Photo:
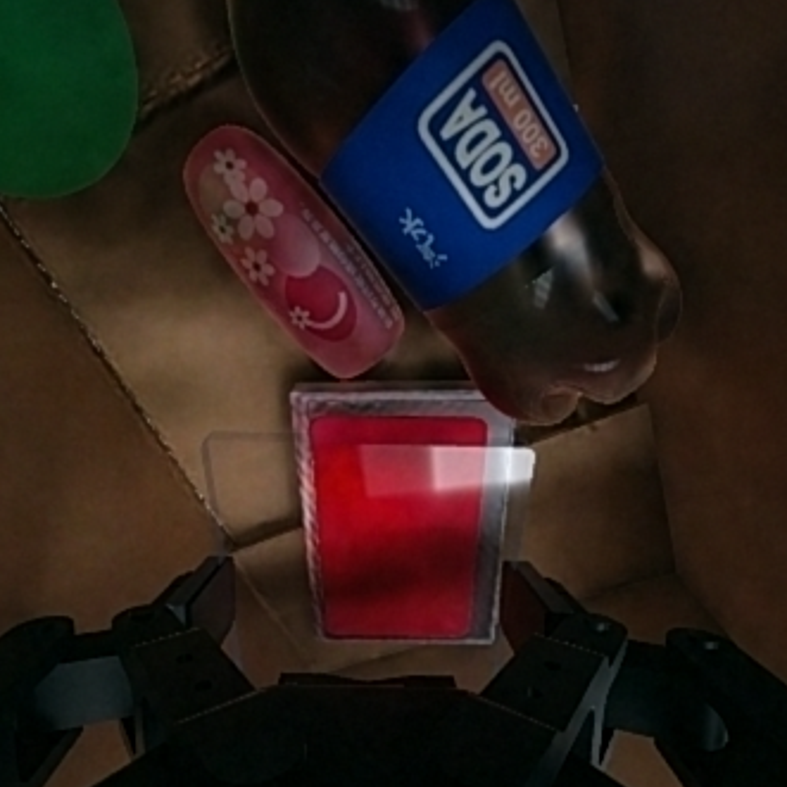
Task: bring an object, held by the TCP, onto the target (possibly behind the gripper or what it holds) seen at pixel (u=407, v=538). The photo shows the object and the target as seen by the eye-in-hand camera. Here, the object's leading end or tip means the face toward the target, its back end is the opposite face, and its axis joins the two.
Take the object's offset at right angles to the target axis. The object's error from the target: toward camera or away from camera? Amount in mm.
Toward camera, 8 mm.
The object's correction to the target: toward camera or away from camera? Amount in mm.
Away from camera, 8 mm.
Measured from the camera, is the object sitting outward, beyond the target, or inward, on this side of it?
Inward
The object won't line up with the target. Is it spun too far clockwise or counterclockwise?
It's spun 2.1° too far clockwise.
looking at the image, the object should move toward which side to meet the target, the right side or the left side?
the right side
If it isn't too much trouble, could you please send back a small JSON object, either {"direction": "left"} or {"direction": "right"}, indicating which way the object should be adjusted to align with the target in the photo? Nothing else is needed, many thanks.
{"direction": "right"}
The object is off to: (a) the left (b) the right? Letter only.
a
